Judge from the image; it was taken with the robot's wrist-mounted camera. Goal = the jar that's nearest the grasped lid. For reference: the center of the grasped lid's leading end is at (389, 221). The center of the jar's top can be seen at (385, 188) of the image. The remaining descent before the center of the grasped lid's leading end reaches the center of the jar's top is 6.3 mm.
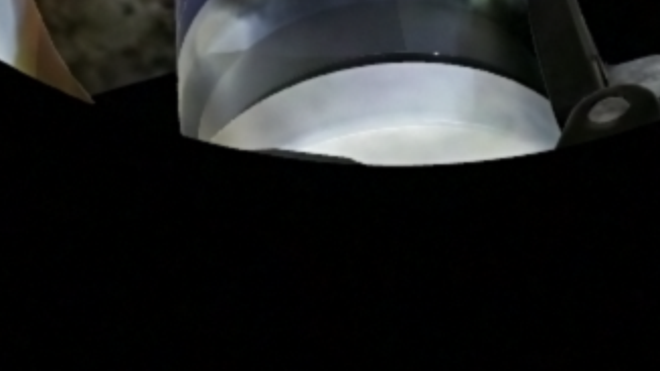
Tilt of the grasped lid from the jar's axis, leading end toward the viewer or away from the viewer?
Away
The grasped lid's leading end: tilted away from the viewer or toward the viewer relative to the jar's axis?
Away
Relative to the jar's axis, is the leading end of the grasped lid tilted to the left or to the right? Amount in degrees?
1 degree right
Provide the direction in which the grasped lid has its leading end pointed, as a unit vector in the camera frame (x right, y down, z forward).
[-0.11, -0.73, 0.67]
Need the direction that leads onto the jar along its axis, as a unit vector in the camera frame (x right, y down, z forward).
[-0.13, -0.77, 0.63]
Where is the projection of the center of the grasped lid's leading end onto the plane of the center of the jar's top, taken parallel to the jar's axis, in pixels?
(383, 191)
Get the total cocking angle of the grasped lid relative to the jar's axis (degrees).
3
